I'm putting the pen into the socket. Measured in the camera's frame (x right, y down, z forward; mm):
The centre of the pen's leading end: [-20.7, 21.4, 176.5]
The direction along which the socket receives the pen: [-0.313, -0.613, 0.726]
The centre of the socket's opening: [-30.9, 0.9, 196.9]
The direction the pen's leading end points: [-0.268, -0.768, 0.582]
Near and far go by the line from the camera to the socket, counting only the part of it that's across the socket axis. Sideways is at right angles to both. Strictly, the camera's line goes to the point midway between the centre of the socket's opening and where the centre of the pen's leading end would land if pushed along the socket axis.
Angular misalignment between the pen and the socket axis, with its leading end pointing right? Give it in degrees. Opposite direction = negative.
4

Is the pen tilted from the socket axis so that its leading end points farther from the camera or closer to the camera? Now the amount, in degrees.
12° closer

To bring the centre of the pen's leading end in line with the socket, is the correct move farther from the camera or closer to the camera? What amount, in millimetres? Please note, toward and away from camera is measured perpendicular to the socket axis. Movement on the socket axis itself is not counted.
2.5 mm closer
